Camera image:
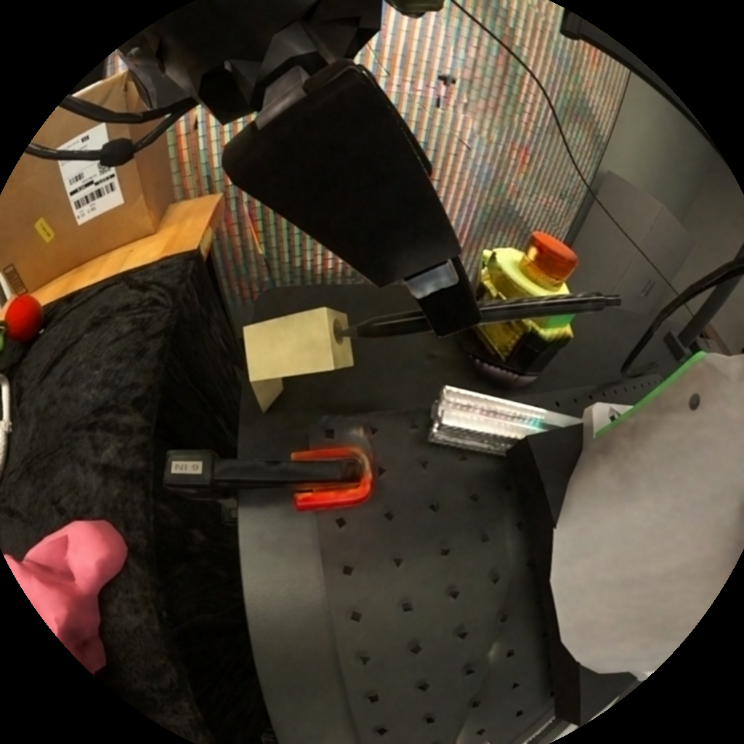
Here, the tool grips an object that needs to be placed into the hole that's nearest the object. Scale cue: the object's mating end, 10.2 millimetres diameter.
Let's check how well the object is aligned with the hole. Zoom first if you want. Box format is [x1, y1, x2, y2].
[320, 290, 430, 400]
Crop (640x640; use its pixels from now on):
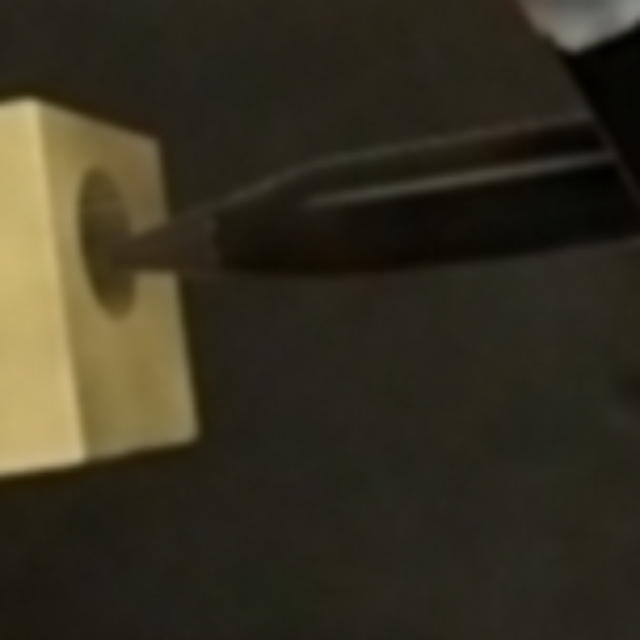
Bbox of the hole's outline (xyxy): [76, 166, 136, 321]
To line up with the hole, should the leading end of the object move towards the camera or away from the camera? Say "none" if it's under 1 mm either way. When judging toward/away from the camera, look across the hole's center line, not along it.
Away
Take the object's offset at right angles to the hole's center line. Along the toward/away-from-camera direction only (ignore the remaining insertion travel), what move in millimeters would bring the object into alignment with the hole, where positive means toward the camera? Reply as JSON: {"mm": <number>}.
{"mm": -5.5}
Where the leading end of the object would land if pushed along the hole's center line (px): [88, 262]
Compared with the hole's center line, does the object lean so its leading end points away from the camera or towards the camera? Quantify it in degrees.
1° away
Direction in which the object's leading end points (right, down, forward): [-0.96, 0.12, 0.26]
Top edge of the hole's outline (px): [94, 166]
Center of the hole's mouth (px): [107, 243]
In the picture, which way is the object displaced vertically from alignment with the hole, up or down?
Down
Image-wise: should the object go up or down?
Up
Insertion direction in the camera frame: [-0.96, 0.12, 0.25]
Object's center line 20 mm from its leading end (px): [341, 219]
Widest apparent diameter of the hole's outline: 157 px
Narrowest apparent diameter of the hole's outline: 54 px
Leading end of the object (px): [112, 258]
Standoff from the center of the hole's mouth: 2.2 mm
